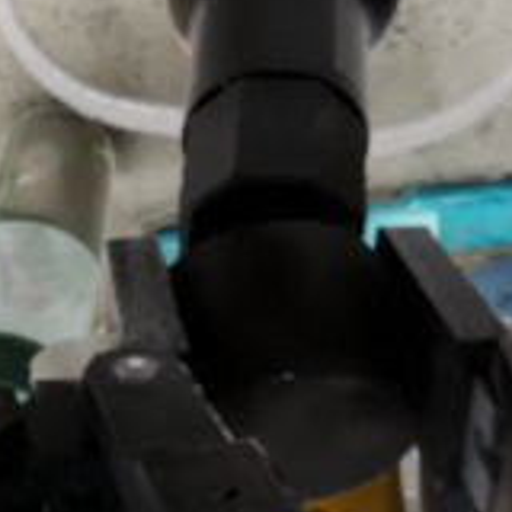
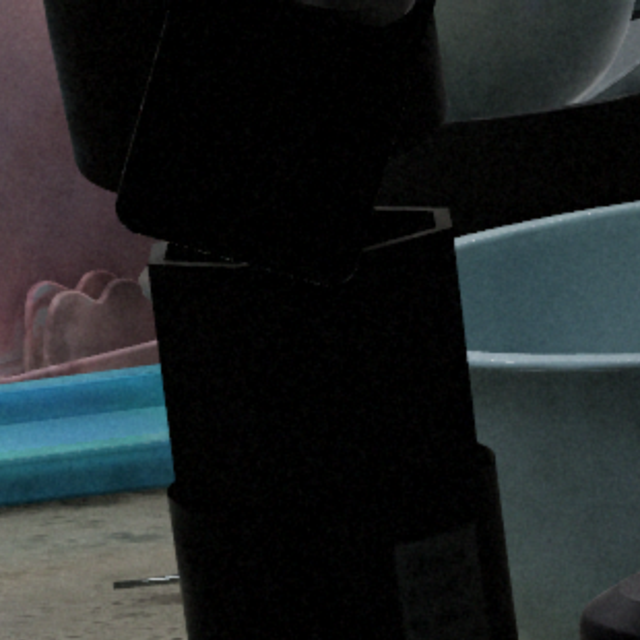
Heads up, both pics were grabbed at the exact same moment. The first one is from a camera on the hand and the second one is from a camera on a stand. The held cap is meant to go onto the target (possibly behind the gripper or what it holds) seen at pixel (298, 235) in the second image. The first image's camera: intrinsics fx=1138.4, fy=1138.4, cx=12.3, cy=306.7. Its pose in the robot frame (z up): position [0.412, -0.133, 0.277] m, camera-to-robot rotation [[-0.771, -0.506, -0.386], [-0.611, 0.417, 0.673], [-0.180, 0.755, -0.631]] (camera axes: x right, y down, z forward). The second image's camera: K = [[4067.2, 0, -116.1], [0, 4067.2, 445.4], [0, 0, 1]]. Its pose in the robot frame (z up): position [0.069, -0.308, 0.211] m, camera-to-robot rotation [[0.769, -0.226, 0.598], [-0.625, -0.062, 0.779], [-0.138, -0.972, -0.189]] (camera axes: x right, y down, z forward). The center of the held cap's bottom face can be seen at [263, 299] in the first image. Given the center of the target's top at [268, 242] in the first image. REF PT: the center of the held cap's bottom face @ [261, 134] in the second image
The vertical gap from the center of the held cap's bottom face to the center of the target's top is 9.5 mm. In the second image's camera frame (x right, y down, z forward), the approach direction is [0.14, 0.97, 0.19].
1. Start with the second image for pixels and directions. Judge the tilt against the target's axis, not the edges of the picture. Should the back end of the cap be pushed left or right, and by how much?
Right, 2°

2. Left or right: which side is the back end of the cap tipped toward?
Left

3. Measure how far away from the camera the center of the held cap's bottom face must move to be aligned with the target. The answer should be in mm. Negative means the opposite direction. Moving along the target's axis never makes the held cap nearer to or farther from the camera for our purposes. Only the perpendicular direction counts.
-0.3

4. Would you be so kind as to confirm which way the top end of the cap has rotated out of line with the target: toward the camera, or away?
Toward

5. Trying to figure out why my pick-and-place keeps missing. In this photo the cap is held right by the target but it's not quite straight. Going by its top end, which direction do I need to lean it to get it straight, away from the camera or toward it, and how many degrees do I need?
Away from the camera, 11°
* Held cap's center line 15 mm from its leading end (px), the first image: [281, 382]
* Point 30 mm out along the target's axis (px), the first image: [260, 403]
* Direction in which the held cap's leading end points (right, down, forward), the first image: [-0.02, -0.77, 0.64]
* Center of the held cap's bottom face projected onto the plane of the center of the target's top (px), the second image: [274, 238]
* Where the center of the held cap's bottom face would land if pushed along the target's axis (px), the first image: [266, 252]

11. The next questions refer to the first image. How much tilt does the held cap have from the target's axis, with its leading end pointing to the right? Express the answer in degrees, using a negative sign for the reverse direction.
-11

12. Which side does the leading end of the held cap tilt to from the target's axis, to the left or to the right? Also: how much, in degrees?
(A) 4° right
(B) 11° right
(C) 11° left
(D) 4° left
C
